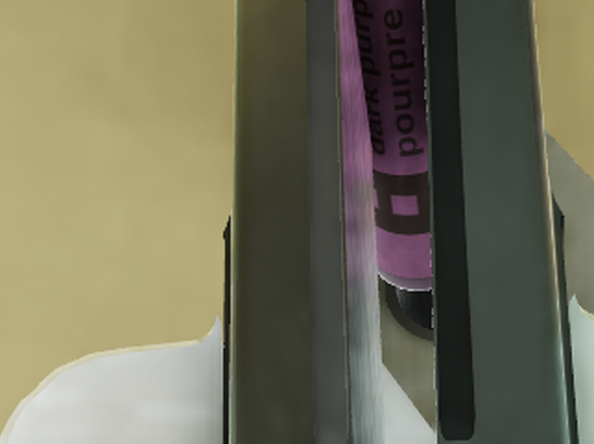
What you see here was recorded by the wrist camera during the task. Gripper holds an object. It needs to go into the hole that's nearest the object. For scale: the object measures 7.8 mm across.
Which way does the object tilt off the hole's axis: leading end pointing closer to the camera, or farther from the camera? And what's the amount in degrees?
Closer, 11°
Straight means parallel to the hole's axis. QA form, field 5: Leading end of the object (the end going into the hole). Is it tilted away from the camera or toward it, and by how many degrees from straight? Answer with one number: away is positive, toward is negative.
-11°
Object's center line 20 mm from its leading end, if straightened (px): x=407, y=98
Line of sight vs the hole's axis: 31°
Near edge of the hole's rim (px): x=450, y=332
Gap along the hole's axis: 12 mm
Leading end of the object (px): x=420, y=256
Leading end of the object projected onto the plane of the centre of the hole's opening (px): x=427, y=335
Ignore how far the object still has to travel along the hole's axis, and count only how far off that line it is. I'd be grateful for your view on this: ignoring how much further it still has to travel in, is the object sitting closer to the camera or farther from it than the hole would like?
closer
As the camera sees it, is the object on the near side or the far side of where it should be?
the near side
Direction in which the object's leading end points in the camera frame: [0.10, 0.81, 0.58]
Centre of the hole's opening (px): x=446, y=286
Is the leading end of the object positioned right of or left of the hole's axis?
Left
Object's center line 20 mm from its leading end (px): x=398, y=59
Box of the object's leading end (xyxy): [372, 221, 468, 293]
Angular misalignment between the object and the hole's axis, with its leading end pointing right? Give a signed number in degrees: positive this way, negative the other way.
1
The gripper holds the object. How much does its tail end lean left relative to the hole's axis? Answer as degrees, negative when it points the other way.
1
